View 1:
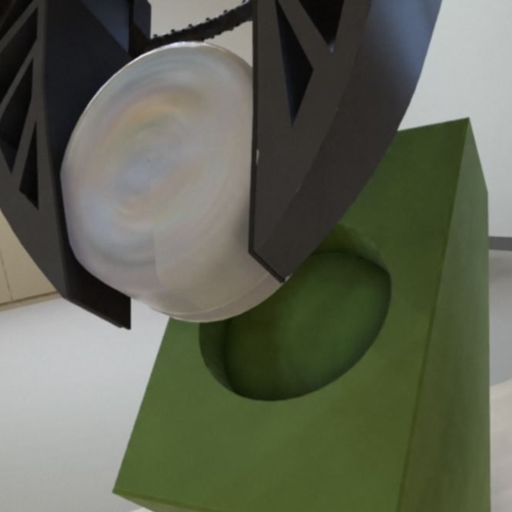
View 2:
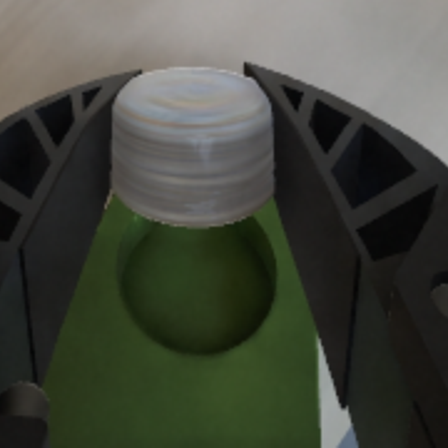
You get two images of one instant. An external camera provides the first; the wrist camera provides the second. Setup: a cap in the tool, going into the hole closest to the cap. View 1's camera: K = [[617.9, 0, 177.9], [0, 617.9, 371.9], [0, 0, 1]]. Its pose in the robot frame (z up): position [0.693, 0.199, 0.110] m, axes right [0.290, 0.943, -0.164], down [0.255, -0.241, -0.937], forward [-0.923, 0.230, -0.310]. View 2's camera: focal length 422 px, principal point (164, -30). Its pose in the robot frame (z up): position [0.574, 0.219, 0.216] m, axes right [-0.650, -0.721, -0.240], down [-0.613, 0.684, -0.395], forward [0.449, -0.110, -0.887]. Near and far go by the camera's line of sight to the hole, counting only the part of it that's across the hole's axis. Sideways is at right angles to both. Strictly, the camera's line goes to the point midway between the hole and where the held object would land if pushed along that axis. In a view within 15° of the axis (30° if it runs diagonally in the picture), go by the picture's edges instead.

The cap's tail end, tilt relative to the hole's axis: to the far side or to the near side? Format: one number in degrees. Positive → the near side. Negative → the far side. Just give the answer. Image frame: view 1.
15

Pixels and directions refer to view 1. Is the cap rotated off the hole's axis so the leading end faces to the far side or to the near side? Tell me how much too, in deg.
Far side, 15°

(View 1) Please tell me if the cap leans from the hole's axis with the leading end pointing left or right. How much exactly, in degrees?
Right, 9°

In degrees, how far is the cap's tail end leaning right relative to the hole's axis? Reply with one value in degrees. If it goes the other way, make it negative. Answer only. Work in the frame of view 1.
-9
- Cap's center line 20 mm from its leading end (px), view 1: (151, 162)
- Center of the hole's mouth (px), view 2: (195, 258)
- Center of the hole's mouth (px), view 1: (286, 307)
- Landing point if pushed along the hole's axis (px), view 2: (193, 260)

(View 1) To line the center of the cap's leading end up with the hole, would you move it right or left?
Left
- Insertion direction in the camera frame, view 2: [0.04, 0.92, 0.38]
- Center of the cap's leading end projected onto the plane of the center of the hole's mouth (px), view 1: (288, 304)
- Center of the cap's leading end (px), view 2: (192, 171)
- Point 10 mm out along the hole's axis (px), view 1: (267, 282)
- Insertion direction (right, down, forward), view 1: [0.53, 0.42, 0.74]
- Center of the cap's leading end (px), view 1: (215, 210)
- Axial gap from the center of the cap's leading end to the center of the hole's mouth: 33 mm
